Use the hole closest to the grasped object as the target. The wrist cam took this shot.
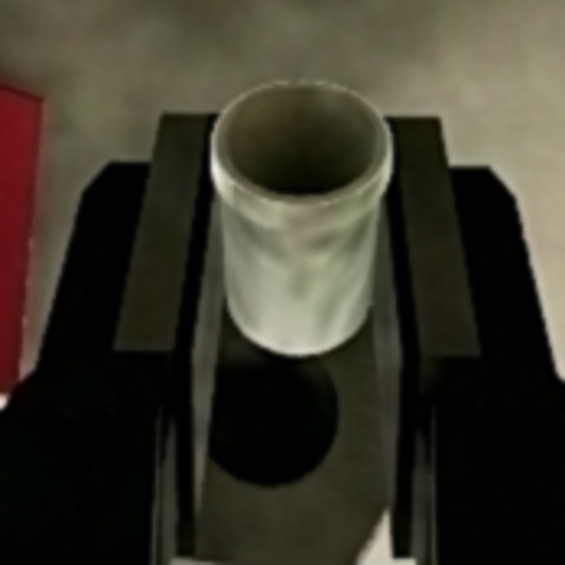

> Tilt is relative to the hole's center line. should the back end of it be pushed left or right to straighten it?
right

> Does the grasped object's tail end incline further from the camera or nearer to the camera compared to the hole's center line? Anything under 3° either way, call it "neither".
further

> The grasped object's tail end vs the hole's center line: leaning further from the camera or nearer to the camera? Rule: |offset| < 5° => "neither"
further

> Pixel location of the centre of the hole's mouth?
(266, 406)

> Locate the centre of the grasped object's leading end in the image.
(298, 303)

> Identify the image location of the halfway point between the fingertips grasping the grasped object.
(298, 228)

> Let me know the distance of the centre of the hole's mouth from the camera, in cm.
18.2 cm

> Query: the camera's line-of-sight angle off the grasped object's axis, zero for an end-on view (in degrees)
41°

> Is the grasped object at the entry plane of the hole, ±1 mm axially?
no

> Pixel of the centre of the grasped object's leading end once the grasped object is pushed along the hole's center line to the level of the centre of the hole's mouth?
(262, 406)

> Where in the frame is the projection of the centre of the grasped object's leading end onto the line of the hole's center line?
(302, 304)
